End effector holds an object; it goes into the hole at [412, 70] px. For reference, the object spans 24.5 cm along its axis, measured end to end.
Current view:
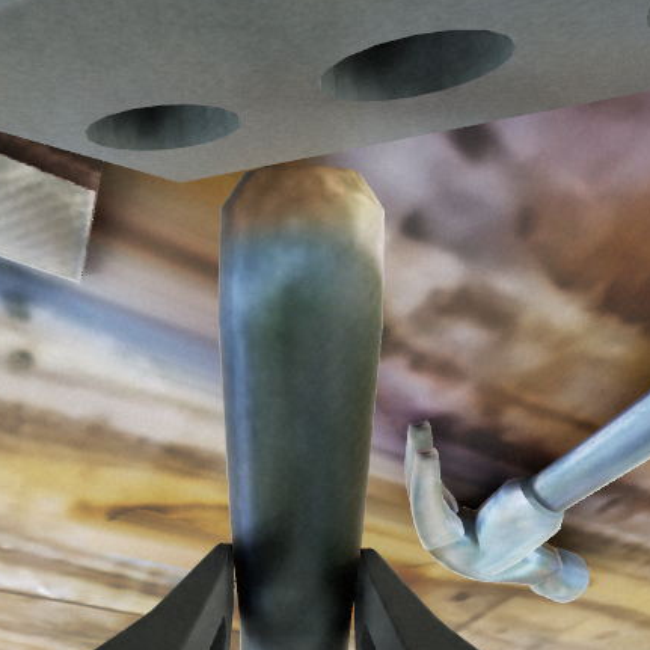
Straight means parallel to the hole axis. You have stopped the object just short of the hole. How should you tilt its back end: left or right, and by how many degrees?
Right, 6°
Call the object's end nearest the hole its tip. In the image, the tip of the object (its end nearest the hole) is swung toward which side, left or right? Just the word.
right
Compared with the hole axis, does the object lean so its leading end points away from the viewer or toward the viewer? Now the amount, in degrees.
toward, 2°
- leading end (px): [301, 174]
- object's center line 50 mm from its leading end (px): [297, 474]
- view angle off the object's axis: 82°
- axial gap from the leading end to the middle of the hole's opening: 12 mm
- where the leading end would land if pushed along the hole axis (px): [295, 88]
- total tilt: 6°
